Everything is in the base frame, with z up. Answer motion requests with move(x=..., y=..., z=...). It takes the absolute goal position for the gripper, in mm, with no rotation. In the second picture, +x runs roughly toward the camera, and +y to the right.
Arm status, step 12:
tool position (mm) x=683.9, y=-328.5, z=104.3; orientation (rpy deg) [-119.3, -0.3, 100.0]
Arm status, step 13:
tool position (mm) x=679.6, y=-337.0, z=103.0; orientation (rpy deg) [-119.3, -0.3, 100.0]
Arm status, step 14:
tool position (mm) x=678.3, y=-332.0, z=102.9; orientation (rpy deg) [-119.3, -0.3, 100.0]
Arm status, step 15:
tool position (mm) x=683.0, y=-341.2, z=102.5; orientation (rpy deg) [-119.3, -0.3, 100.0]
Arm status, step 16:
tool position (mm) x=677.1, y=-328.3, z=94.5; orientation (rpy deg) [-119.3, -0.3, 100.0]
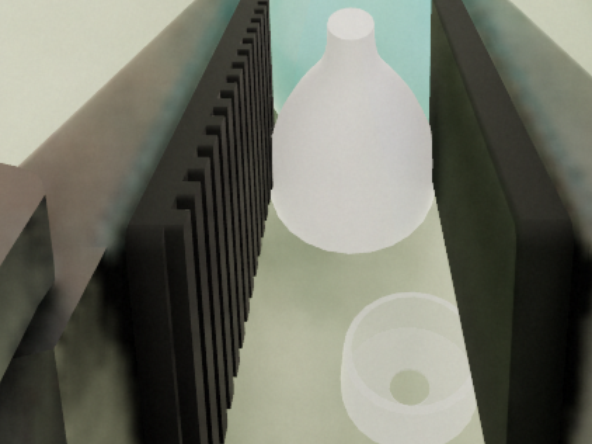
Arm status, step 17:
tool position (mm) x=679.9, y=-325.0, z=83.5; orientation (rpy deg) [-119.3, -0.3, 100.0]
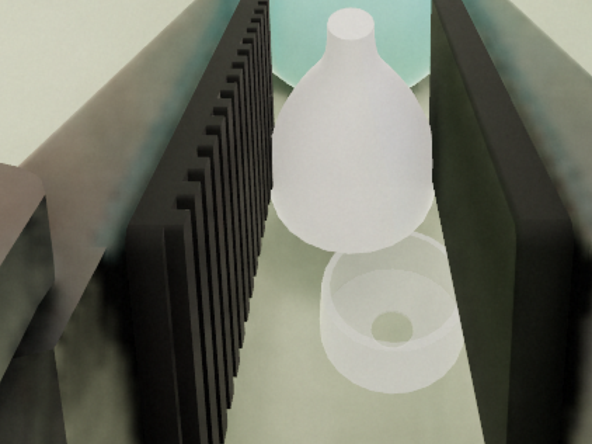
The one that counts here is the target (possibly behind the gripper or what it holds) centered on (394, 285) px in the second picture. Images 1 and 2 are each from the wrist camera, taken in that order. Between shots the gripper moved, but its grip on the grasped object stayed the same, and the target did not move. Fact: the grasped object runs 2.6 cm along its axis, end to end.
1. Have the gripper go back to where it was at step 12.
move(x=683.9, y=-328.5, z=104.3)

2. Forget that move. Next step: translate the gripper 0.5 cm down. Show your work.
Now at x=679.9, y=-325.0, z=83.5
Move by x=0.0, y=0.0, z=-5.0
x: 679.9 + 0.0 = 679.9
y: -325.0 + 0.0 = -325.0
z: 83.5 - 5.0 = 78.5
=> move(x=679.9, y=-325.0, z=78.5)

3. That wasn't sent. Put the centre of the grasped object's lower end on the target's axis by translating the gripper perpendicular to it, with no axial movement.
move(x=681.2, y=-319.3, z=83.5)
